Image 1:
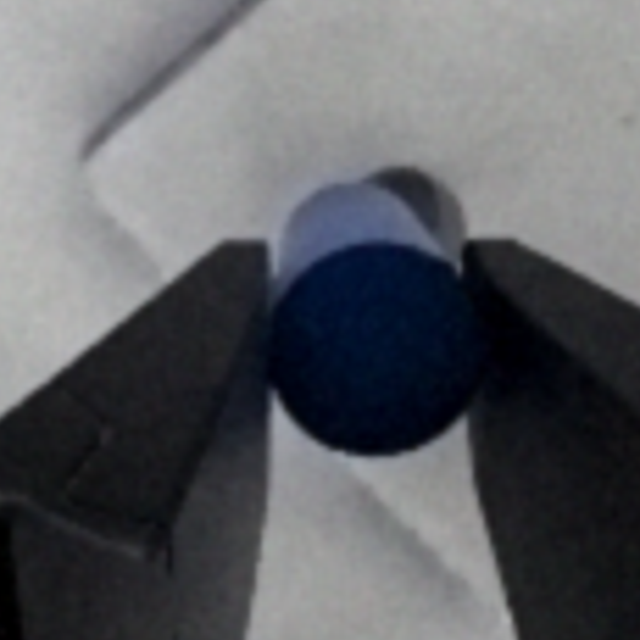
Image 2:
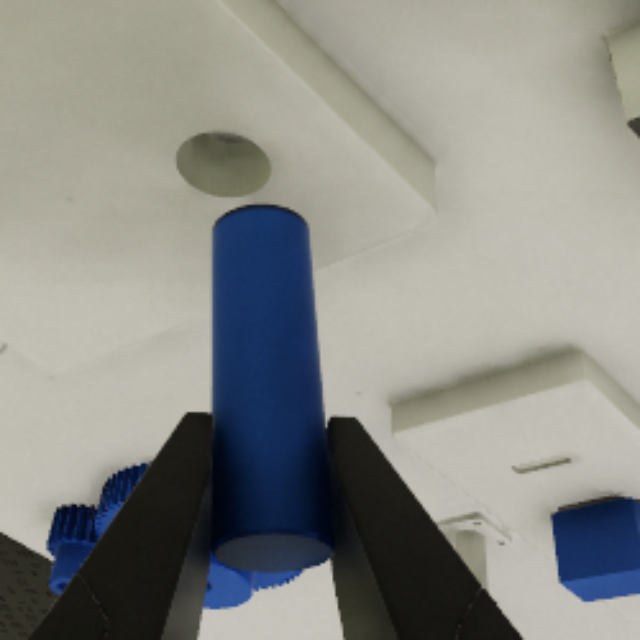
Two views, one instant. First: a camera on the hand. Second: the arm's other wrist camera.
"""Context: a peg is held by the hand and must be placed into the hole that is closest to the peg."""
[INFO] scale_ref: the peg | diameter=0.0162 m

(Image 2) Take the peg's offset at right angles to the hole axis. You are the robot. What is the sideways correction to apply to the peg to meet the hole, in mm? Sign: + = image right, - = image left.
-8.0 mm

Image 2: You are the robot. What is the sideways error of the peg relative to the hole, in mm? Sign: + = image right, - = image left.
+8.0 mm

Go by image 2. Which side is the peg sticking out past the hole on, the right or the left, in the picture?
right

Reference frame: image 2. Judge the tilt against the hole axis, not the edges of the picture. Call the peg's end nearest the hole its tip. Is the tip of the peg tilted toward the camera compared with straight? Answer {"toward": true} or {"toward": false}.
{"toward": true}

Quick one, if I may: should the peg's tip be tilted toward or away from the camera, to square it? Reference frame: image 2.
Away

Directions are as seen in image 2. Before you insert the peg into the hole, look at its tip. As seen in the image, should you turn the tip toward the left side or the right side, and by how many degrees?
The right side, 8.3 degrees
